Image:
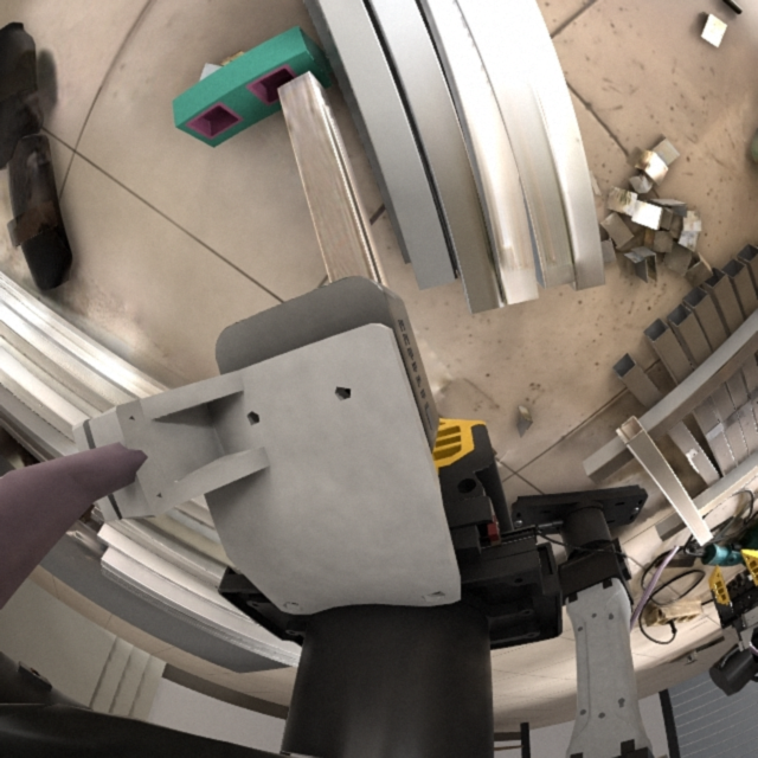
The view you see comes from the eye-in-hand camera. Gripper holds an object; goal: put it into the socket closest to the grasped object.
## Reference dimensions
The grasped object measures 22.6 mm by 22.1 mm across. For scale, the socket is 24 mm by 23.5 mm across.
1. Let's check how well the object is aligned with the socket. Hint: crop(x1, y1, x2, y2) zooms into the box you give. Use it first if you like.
crop(200, 0, 360, 160)
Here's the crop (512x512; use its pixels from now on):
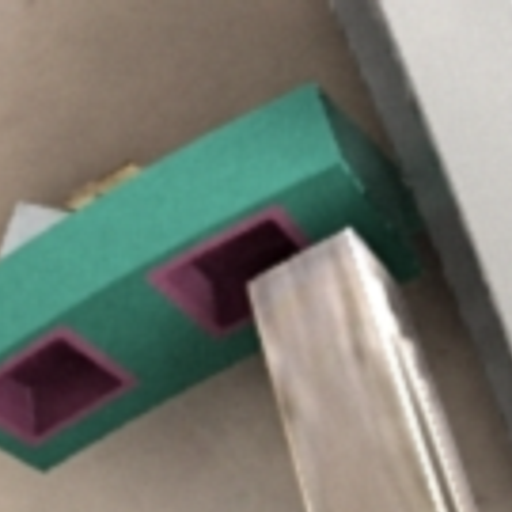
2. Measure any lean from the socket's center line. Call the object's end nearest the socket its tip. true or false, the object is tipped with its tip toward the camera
false
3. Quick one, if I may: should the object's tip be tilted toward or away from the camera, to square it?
Toward
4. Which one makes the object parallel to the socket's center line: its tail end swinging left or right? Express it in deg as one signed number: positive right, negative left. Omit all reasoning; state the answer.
+1
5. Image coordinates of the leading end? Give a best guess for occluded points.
(325, 286)
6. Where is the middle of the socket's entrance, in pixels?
(245, 275)
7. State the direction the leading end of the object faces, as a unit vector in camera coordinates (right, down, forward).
[-0.28, -0.96, 0.01]
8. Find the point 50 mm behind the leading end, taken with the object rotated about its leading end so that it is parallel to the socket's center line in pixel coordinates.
(389, 486)
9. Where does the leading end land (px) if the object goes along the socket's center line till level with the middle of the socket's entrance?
(315, 253)
